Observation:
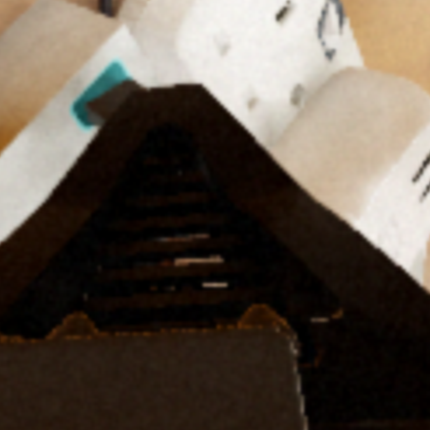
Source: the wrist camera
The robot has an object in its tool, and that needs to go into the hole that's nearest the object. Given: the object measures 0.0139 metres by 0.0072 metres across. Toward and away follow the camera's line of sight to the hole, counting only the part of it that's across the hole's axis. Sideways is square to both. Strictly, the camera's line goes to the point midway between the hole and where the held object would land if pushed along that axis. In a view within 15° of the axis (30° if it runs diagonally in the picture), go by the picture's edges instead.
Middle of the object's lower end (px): [109, 98]
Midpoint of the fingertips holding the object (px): [177, 115]

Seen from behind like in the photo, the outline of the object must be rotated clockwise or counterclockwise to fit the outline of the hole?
counterclockwise

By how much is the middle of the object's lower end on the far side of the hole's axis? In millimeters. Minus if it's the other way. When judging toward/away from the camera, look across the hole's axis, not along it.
-2.2

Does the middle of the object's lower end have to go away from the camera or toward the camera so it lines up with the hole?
Away
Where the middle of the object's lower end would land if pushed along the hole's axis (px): [95, 91]
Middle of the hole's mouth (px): [101, 94]

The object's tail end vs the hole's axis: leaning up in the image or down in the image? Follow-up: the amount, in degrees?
Down, 6 degrees

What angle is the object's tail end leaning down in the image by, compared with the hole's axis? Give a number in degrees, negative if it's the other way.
6
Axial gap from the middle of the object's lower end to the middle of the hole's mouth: 4.9 mm
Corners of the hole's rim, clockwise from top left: [116, 57], [131, 82], [87, 131], [70, 107]
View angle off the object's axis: 44 degrees
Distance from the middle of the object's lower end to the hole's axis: 2.2 mm
